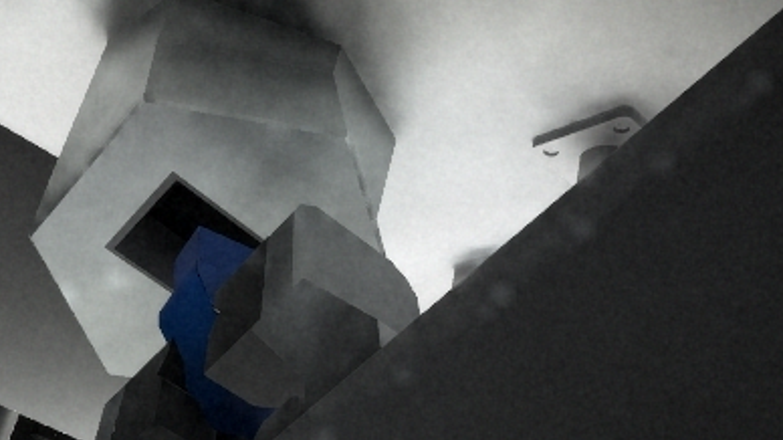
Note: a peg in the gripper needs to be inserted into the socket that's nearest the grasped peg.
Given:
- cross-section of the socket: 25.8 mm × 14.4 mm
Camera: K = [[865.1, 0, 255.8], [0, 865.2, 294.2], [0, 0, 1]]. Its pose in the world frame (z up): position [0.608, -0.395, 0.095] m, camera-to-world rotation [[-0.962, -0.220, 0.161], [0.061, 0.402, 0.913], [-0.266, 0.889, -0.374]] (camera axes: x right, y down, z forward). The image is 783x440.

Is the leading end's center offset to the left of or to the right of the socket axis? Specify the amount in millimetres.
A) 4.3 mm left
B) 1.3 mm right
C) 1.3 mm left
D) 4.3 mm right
D
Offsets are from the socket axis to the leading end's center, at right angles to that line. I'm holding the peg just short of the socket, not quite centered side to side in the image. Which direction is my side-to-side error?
Rightward.
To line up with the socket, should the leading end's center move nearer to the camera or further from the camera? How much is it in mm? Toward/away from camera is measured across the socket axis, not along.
4.5 mm further
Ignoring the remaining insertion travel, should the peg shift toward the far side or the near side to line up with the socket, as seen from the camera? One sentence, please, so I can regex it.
It should shift toward the far side.
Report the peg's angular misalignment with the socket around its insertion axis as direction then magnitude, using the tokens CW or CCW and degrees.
CCW 10.0
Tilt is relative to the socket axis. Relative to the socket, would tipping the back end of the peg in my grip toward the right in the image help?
No
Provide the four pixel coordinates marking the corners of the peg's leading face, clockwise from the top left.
(199,225), (318,277), (291,310), (174,261)
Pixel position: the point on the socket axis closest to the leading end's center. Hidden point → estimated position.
(215,297)
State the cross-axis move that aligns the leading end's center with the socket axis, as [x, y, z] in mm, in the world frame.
[3.9, 3.4, 3.5]
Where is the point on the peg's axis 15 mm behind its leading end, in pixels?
(255,349)
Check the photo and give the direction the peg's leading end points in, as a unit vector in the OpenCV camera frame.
[-0.07, -0.66, 0.75]
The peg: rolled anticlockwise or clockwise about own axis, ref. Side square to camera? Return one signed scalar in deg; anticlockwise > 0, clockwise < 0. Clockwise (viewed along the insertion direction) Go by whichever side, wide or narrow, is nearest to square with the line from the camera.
-35.2
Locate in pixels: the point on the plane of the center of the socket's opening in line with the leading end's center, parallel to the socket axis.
(247,240)
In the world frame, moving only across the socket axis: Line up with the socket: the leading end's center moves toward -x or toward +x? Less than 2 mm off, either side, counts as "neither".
+x
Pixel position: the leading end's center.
(247,269)
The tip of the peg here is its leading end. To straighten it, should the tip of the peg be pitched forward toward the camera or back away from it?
The tip should be pitched back away from the camera.
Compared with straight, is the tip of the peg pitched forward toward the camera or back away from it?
The tip is pitched forward toward the camera.
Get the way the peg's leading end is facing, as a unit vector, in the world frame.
[0.33, 0.41, -0.85]
